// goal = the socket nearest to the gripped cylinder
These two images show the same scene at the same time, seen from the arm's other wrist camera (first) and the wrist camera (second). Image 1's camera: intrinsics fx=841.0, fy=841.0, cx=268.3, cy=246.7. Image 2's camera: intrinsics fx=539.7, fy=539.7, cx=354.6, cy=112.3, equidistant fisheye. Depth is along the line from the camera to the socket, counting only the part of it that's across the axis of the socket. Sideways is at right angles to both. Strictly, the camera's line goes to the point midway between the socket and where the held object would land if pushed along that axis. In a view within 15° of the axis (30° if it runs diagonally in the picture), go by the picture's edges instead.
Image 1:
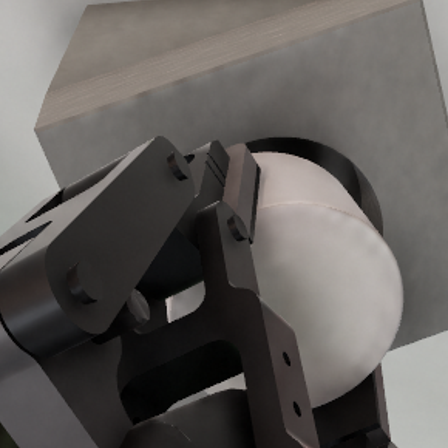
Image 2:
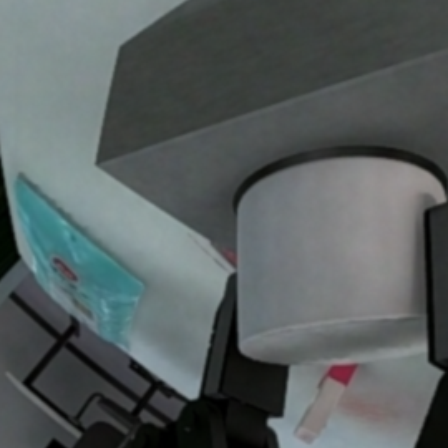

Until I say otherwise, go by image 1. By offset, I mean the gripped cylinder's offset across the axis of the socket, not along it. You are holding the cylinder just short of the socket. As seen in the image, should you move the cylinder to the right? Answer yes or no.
Yes
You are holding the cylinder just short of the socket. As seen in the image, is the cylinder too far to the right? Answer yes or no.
No
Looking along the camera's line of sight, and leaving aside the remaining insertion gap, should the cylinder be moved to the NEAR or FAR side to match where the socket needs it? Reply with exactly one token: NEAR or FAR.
FAR
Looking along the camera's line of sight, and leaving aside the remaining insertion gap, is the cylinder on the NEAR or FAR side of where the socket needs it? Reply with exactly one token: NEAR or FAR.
NEAR
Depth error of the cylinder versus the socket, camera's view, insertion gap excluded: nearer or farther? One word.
nearer
